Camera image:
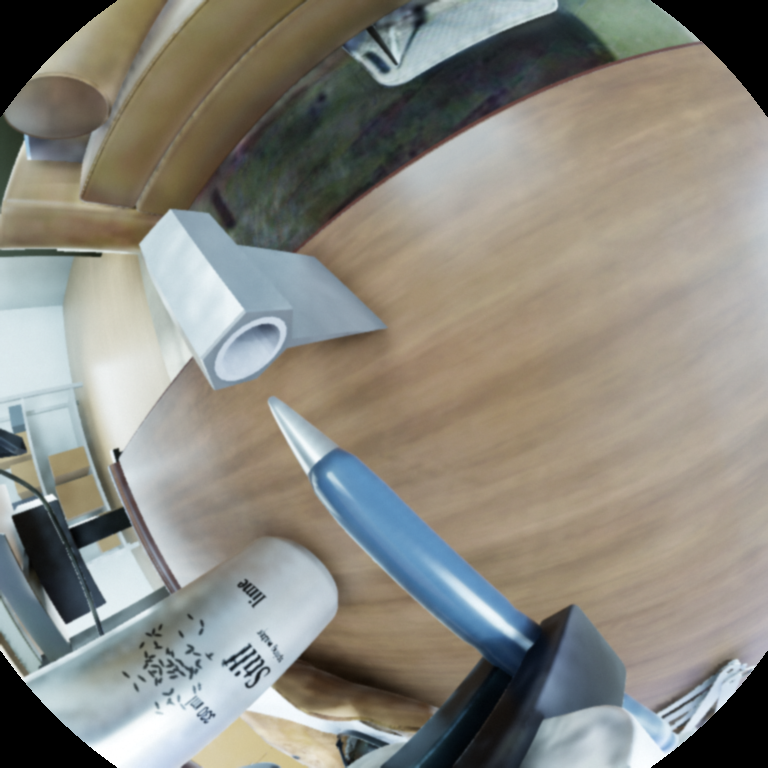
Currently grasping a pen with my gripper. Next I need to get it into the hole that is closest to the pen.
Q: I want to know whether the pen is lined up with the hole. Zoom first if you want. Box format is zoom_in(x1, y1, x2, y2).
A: zoom_in(80, 270, 410, 600)
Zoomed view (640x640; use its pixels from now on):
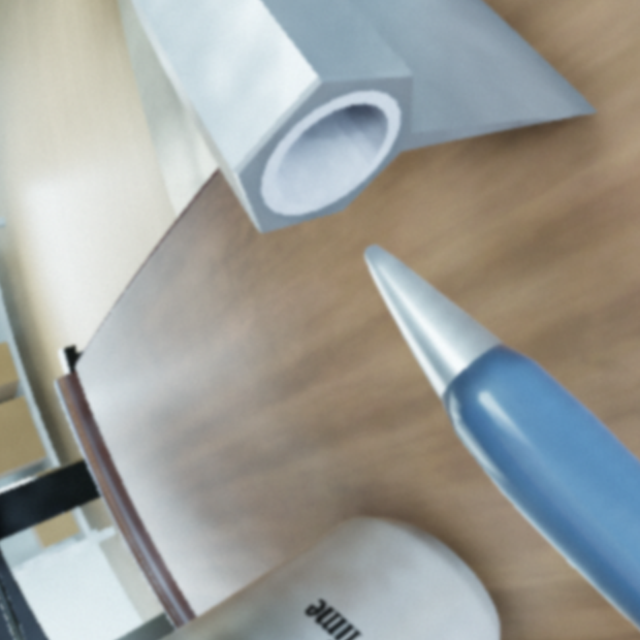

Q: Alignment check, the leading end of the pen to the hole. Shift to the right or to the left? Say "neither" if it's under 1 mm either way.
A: right

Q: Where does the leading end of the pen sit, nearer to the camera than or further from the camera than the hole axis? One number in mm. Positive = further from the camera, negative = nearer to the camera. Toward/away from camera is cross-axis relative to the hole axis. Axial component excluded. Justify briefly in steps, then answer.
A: Leading end at (368,247), hole at (333,156)
Gap along the axis ≈ 9.4 mm
Pushed straight in, it lands at (314,175)
Its miss has a component of 3.6 px further from the camera
Scale that way ≈ 5.34 px/mm
Offset = 3.6 / 5.34 = 0.7 mm
Answer: 0.7

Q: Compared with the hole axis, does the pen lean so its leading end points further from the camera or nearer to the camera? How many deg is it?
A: 4° further
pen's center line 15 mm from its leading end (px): (473,372)
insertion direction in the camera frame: [-0.67, -0.71, 0.20]
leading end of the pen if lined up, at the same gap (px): (388,227)
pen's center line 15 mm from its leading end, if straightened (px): (472,376)
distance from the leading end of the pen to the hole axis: 2.7 mm
